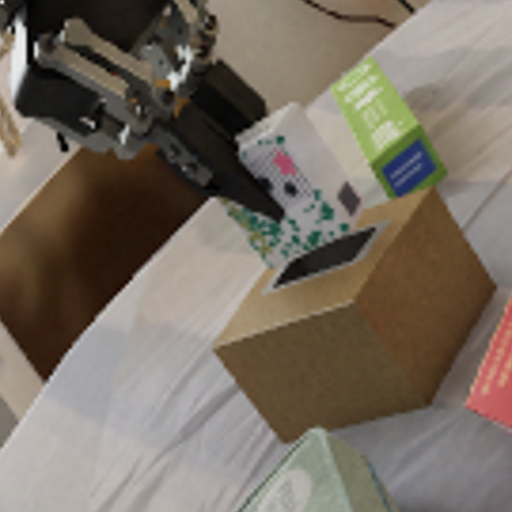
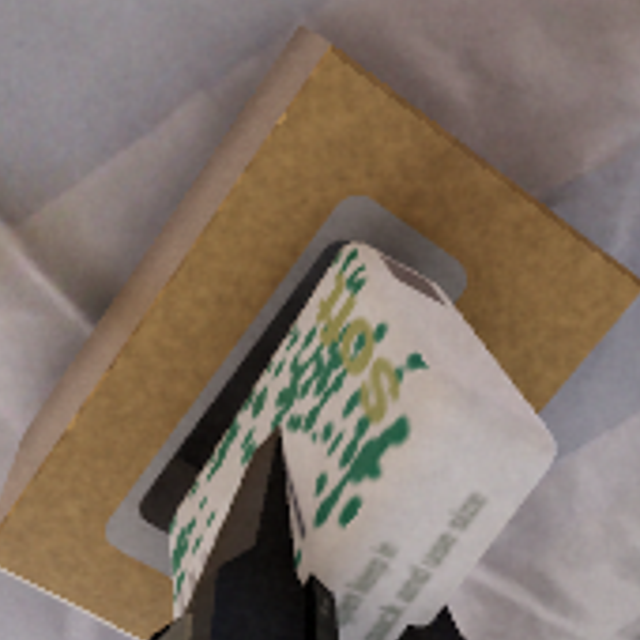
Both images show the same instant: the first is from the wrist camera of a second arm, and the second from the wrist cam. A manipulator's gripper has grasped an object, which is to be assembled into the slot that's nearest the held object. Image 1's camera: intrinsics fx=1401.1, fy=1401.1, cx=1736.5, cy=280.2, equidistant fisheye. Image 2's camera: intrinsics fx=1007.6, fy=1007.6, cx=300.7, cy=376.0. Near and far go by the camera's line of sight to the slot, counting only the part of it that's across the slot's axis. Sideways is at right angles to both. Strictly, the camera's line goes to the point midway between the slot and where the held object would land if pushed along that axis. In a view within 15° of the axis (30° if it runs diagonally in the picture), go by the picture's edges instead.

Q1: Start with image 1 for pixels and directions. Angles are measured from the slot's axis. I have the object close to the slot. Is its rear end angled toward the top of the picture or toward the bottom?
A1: Bottom
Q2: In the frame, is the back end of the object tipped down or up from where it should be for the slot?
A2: down
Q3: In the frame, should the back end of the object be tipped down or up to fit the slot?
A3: up
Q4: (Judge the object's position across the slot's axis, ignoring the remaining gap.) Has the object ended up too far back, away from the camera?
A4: No
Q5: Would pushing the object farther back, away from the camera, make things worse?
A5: No
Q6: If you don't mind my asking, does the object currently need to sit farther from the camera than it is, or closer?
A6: farther
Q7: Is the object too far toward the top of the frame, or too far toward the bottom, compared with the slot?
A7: Too far toward the top
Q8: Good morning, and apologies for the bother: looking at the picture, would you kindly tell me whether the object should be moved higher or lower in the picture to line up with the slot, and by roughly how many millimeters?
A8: Lower, by 2.9 mm
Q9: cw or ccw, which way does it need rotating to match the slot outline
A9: cw
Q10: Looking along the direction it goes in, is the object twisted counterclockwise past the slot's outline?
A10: Yes.
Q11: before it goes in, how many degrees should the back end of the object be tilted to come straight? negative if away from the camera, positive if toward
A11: -2°
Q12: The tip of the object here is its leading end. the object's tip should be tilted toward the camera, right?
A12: yes
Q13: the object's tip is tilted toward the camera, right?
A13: no
